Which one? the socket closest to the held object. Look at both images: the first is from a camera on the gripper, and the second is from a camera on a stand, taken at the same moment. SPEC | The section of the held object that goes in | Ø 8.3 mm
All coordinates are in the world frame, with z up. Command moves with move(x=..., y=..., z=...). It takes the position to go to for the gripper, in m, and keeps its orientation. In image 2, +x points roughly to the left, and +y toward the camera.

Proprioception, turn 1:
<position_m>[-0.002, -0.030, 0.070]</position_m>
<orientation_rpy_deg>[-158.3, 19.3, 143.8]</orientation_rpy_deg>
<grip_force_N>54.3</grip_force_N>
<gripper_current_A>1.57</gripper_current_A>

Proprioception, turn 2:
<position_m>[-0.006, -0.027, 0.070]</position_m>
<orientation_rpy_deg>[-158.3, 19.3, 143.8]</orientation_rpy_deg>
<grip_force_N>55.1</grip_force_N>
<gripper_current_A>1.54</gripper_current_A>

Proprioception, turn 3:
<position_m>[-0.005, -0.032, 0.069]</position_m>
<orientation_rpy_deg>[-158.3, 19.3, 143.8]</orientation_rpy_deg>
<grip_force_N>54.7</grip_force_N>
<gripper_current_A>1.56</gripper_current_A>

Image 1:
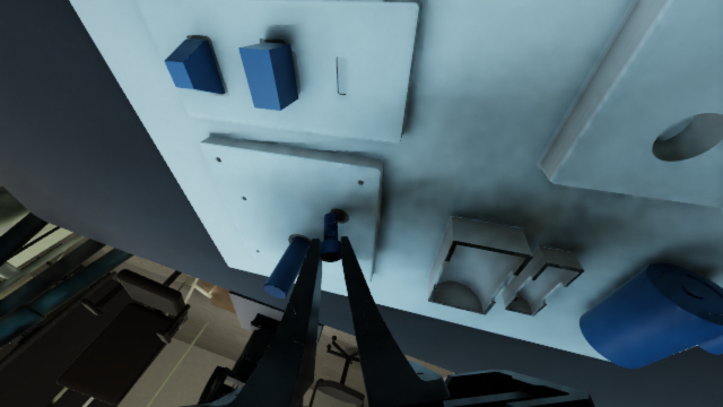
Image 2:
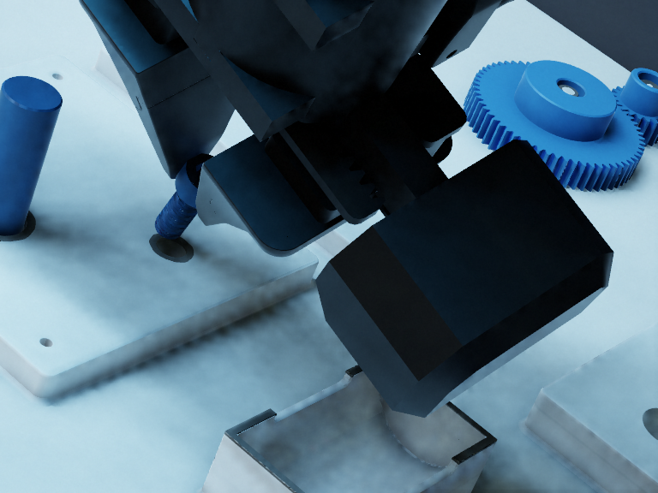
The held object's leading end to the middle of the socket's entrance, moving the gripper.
move(x=-0.007, y=-0.028, z=0.066)
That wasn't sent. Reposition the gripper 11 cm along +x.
move(x=0.105, y=-0.032, z=0.069)
